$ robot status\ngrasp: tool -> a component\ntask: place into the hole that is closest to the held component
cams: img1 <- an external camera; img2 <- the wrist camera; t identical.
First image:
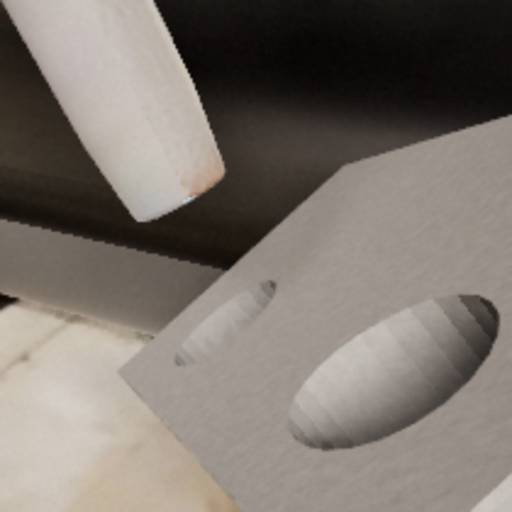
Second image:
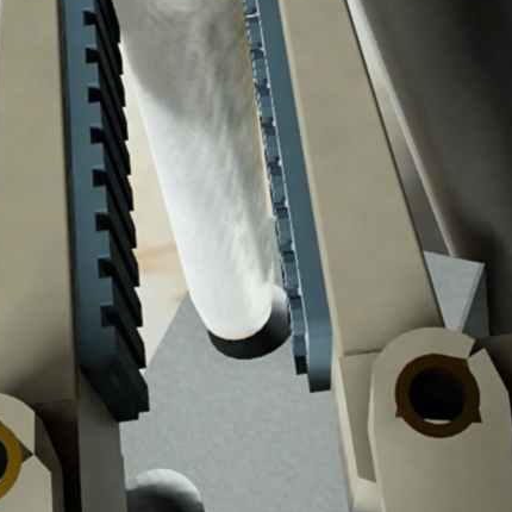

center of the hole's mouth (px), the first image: (222, 324)
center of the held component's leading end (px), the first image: (181, 202)
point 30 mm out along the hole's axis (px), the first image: (81, 159)
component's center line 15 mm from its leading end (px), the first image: (121, 91)
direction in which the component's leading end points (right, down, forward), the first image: [0.50, 0.82, 0.27]
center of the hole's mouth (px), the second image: (250, 318)
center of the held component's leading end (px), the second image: (235, 307)
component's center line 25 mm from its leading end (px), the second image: (222, 239)
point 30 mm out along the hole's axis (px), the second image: (217, 223)
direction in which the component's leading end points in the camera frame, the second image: [0.07, 0.57, 0.82]
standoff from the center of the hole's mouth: 18 mm
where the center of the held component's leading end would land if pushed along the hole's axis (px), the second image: (254, 360)
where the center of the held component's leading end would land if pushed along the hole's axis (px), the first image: (268, 306)
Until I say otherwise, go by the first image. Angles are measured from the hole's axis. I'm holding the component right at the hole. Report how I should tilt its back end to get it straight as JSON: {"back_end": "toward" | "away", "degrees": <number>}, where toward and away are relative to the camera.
{"back_end": "away", "degrees": 4}
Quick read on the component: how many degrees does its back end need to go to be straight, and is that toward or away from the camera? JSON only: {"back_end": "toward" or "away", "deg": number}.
{"back_end": "away", "deg": 4}
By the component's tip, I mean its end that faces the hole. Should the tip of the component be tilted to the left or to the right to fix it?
The tip should be tilted to the right.
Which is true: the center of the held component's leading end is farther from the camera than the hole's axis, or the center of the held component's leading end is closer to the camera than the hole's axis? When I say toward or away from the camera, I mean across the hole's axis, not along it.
closer
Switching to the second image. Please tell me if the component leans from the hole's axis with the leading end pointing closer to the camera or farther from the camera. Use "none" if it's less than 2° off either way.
farther
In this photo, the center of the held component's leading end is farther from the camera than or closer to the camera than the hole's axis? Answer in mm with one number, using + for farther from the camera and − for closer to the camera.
-9
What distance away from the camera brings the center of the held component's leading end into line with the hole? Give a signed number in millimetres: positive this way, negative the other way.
9
